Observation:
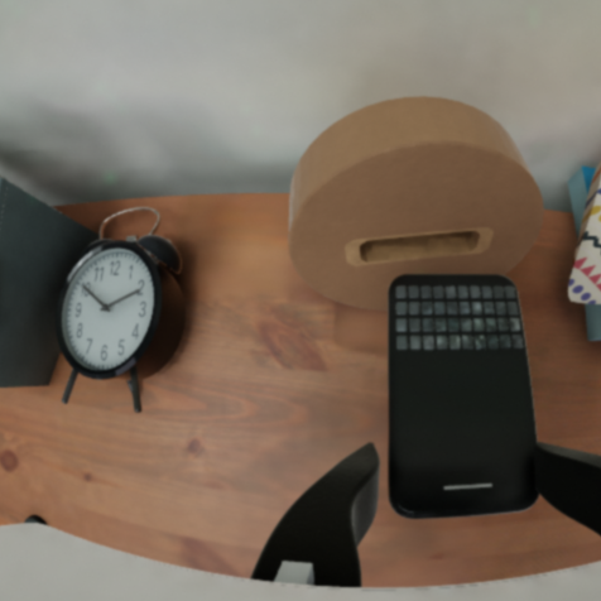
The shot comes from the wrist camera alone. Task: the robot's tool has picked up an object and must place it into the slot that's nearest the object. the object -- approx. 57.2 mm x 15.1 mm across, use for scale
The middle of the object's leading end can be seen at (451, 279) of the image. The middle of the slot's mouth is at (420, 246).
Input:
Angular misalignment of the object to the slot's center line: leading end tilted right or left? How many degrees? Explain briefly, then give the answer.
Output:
Leading end at (451, 279)
50 mm back along its center line: (460, 388)
If it were straight, that would be at (477, 385)
The difference has a component of 17.3 px left
At about 2.52 px/mm, that's 17.3 / 2.52 = 6.9 mm
Its rear end leans asin(6.9 / 50) = 8° that way, so its leading end points right
Answer: Right, 8 degrees
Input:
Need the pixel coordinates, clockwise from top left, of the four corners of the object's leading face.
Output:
(397, 271), (507, 272), (501, 286), (396, 285)
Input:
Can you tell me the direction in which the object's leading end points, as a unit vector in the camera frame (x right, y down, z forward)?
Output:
[0.00, -0.89, 0.45]
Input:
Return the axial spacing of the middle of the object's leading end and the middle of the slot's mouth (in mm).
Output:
23.6 mm
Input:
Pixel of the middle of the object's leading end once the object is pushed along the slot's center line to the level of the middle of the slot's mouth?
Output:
(441, 238)
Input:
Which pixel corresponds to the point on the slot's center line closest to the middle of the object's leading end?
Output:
(429, 287)
